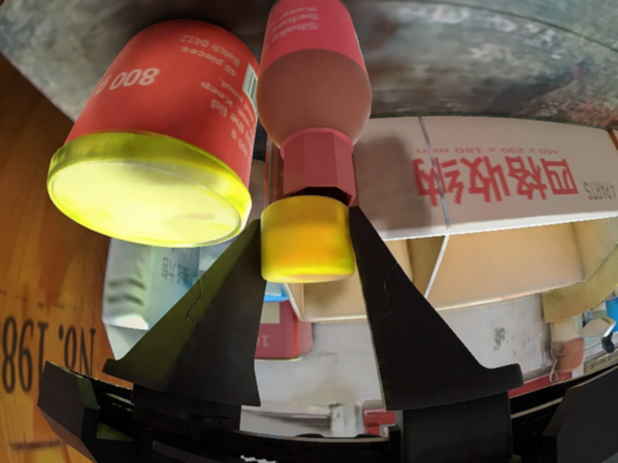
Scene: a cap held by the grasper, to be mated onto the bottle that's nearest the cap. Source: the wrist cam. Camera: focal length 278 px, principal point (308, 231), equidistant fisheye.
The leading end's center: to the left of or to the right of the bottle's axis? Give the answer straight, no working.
left
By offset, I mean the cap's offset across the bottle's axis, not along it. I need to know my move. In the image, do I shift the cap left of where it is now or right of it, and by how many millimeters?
Right of it, 5.4 mm
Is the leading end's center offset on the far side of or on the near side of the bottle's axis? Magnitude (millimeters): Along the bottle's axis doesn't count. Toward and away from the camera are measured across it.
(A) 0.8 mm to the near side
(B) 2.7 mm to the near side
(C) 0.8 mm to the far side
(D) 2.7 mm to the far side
D
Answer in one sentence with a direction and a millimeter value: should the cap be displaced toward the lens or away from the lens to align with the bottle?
It should be displaced 2.7 mm toward the lens.
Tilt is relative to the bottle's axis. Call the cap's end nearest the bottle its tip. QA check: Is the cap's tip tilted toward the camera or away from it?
The tip is tilted 3° toward the camera.
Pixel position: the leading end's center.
(305, 210)
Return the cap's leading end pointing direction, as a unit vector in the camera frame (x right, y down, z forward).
[-0.05, -0.96, 0.28]
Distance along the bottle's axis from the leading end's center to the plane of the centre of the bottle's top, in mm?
2.4 mm
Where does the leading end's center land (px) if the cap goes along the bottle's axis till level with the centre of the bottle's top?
(305, 205)
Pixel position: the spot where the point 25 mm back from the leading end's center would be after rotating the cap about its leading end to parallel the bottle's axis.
(307, 274)
